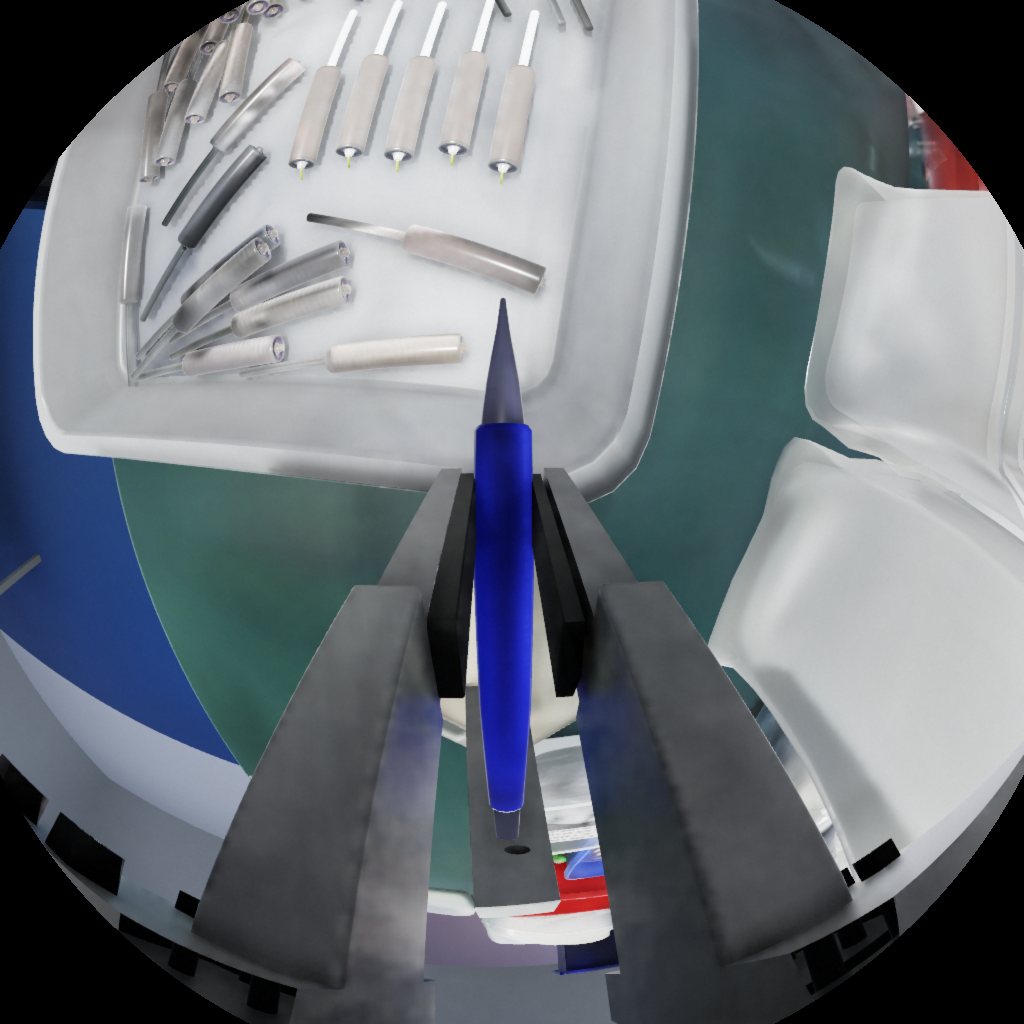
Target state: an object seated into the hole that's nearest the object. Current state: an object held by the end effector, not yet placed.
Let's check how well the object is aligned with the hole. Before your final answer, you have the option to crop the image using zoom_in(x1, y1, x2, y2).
zoom_in(440, 770, 540, 870)
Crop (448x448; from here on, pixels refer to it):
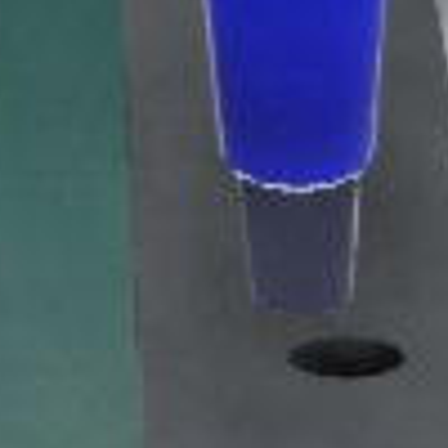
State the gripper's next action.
Tilt the object's tail end 14.0° nearer to the camera, pivoting on its leading end. Move the object 0.33 cm to the right. Then slide it straight in.
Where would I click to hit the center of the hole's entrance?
(346, 357)
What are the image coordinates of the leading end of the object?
(301, 312)
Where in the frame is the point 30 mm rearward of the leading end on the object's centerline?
(297, 68)
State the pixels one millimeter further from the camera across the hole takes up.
11.3
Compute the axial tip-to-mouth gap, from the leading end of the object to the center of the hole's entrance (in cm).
1.07 cm
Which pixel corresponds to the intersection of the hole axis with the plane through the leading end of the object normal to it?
(348, 318)
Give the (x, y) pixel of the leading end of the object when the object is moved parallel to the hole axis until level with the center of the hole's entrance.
(302, 352)
